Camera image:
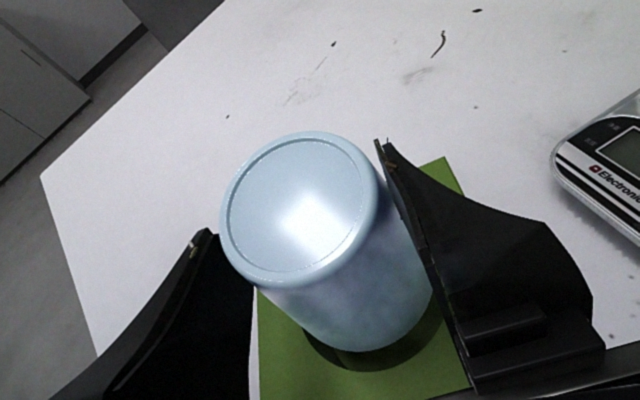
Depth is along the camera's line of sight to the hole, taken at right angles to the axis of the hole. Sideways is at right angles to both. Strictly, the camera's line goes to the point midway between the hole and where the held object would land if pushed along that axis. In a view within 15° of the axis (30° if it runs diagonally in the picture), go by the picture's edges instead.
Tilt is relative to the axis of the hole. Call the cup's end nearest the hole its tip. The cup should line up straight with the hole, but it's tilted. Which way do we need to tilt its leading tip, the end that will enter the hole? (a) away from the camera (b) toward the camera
b
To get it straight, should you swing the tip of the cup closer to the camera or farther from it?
closer
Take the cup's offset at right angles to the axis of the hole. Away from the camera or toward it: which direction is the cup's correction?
Toward the camera.
